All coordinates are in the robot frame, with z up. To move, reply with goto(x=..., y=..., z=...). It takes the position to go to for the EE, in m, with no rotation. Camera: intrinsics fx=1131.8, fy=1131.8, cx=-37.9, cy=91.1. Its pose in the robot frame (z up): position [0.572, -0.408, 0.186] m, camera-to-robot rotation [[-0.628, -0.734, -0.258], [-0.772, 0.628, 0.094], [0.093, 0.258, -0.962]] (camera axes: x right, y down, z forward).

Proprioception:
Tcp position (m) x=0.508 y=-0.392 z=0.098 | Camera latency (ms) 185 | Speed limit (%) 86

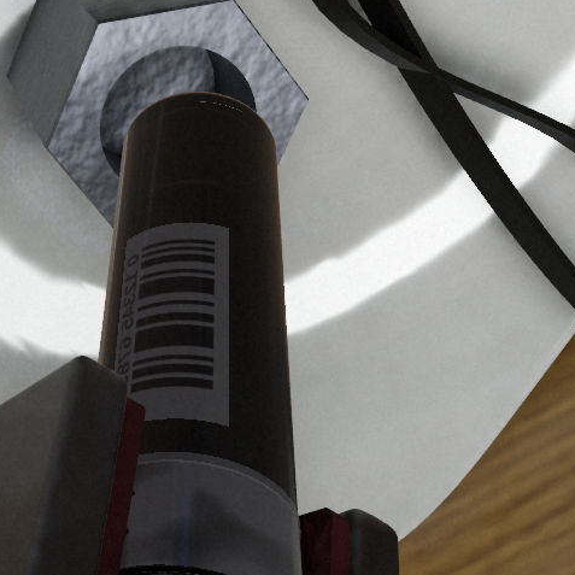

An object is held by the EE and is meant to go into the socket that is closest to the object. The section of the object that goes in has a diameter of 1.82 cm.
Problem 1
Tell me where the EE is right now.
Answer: x=0.508 y=-0.392 z=0.098
